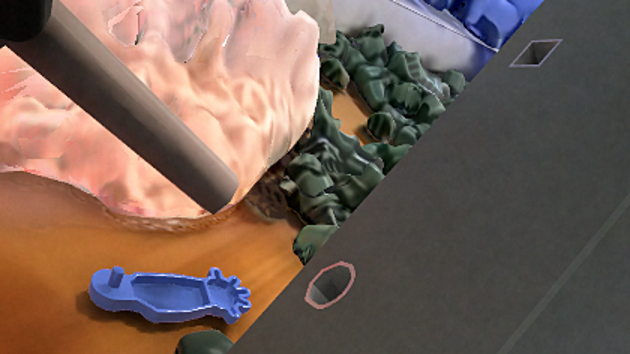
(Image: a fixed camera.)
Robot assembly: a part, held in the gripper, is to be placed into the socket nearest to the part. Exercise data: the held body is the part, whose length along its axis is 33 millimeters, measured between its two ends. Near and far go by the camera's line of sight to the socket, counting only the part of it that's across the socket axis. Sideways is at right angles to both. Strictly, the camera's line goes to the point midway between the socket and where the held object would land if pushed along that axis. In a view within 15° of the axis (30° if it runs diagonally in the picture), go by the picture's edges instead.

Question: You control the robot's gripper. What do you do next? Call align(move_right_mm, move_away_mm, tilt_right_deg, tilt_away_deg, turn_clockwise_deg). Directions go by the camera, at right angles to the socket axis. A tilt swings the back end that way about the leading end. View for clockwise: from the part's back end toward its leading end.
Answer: align(2.9, 0.2, 5, 6, 0)
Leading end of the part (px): (220, 194)
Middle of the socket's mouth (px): (329, 284)
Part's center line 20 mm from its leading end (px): (61, 49)
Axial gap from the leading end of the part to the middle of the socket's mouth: 21 mm
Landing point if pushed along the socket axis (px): (316, 297)
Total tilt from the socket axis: 7°
